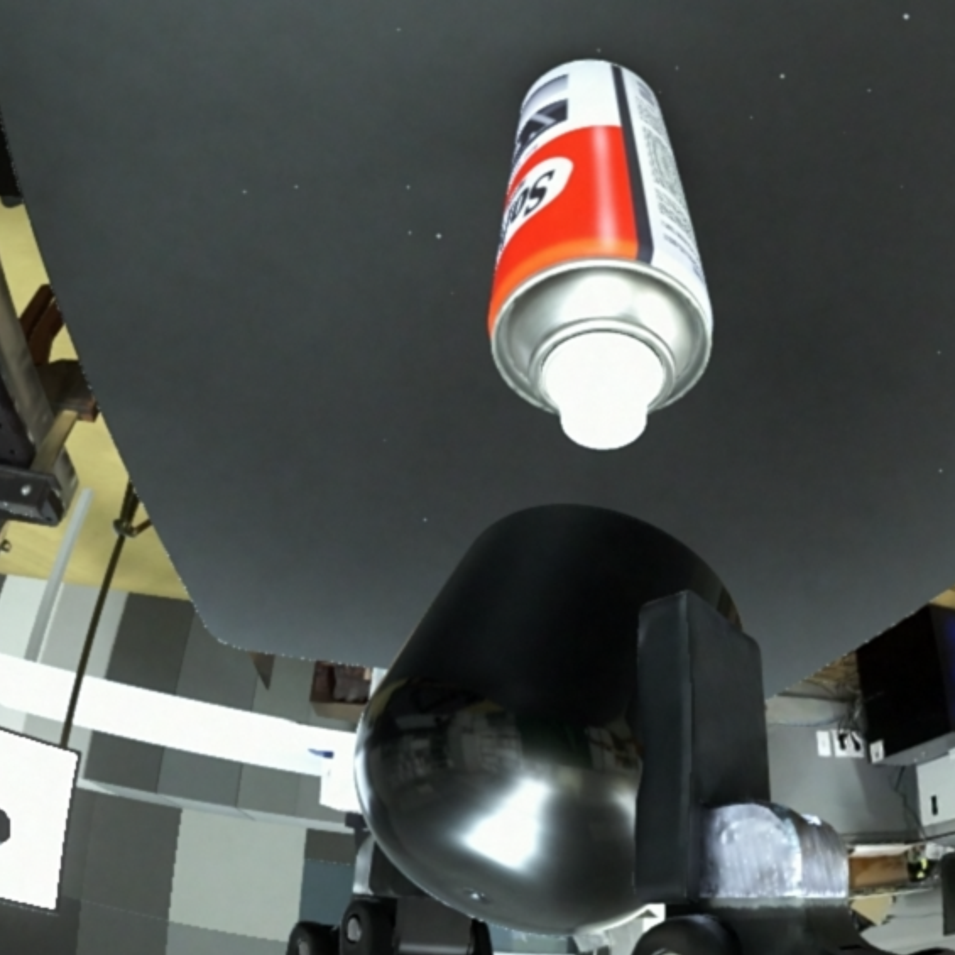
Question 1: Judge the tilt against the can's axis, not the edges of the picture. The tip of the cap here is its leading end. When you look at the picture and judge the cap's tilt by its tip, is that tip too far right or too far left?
The tip is too far right.
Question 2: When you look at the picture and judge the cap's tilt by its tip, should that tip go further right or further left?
The tip should go further left.
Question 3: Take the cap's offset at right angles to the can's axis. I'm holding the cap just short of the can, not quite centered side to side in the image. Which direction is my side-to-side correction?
Rightward.
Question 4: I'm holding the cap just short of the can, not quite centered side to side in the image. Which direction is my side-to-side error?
Leftward.
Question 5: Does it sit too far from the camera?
Yes.
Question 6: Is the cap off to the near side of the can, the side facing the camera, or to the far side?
far
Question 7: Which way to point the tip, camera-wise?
Toward the camera.
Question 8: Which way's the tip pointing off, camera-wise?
Away from the camera.
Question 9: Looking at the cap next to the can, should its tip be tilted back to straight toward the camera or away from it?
Its tip should be tilted back toward the camera.
